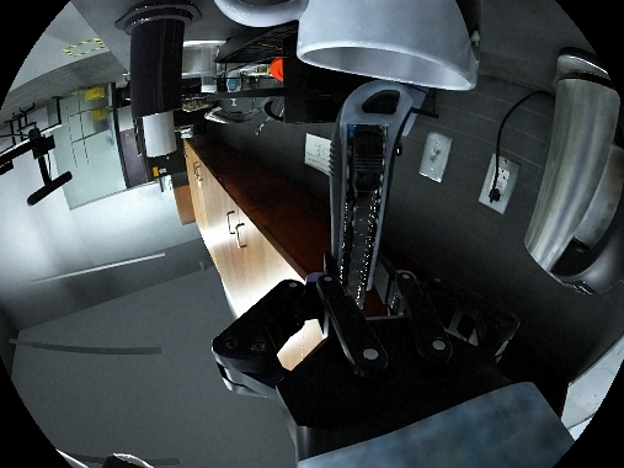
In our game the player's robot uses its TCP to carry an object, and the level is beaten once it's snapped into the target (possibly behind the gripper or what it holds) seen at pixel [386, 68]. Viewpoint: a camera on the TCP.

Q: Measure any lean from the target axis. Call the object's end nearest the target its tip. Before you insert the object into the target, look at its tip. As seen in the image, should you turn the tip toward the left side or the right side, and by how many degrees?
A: The right side, 5 degrees
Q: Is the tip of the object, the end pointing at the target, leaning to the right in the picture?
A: No
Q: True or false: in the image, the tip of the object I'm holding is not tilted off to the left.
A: False
